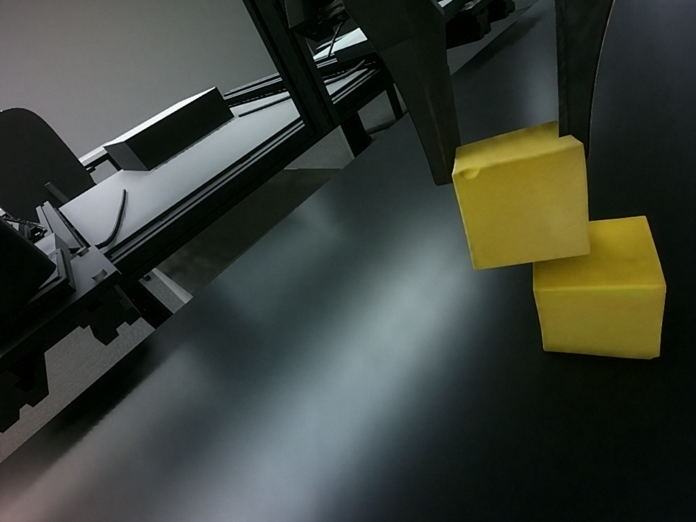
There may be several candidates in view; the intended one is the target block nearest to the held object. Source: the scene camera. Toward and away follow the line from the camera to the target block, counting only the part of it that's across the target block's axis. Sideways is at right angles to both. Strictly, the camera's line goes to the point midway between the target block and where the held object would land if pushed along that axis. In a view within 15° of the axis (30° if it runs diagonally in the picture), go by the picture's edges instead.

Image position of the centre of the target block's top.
(590, 250)

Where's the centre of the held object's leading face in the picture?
(521, 239)

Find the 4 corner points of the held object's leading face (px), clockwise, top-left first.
(471, 228), (564, 210), (591, 254), (472, 271)

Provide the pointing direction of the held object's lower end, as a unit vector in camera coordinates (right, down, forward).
[0.33, 0.85, 0.41]

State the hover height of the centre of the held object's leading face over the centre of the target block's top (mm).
7 mm

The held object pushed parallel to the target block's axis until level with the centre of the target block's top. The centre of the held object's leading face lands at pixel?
(523, 254)

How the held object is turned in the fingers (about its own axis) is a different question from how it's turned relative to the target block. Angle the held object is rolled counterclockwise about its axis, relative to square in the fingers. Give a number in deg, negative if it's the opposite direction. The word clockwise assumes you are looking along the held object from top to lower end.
10

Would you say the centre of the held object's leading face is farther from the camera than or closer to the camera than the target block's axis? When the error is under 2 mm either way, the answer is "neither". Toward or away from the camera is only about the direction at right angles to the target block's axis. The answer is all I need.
neither

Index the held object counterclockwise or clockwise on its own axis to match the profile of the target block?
Clockwise

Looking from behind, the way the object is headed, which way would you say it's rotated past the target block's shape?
Counterclockwise.

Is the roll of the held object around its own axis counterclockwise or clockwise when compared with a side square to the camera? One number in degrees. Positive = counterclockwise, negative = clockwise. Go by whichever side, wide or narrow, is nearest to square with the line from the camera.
3

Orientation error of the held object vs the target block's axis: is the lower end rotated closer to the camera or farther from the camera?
Closer

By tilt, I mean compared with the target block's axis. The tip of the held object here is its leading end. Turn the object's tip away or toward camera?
away
